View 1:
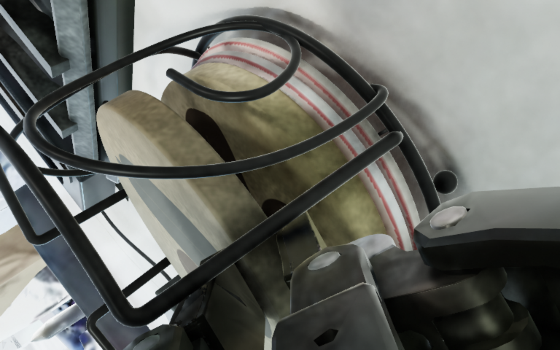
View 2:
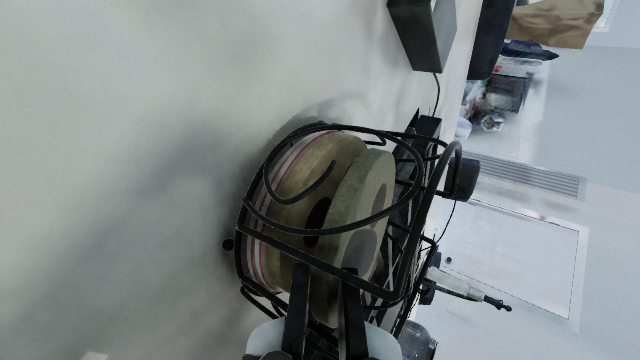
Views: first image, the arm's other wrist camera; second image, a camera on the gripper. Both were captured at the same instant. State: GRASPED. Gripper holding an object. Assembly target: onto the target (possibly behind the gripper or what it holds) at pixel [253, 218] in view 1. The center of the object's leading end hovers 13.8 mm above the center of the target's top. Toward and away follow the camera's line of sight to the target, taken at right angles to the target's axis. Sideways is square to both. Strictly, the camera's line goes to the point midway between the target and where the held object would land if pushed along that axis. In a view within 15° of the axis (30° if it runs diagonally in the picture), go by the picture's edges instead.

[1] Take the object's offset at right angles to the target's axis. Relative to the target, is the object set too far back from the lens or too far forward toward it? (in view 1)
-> Too far forward toward the lens, 4 mm.
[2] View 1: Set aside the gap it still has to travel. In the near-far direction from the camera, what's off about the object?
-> It's too near the camera.
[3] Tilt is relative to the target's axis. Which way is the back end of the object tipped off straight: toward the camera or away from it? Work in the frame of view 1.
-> The back end is tipped away from the camera.
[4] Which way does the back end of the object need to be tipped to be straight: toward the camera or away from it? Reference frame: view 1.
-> The back end needs to be tipped toward the camera.
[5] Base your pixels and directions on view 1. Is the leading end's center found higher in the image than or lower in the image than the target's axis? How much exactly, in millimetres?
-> higher, 2 mm
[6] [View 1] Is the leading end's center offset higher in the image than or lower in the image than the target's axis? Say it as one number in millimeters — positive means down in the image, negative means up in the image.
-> -2
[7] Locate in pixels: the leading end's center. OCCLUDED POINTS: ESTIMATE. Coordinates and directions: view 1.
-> (218, 235)
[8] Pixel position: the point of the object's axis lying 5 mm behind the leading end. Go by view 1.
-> (204, 245)
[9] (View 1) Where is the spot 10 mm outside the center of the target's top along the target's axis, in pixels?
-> (229, 237)
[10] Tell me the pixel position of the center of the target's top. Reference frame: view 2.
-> (334, 217)
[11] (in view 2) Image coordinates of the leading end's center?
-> (352, 232)
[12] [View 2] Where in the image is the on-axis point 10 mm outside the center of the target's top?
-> (349, 223)
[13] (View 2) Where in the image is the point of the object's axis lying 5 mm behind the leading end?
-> (360, 235)
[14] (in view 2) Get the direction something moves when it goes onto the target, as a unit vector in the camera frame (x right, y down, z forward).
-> [-0.83, -0.30, 0.47]
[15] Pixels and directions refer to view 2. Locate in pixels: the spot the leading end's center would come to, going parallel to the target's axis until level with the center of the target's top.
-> (332, 223)
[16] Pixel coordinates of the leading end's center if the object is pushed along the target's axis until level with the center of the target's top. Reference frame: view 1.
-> (252, 210)
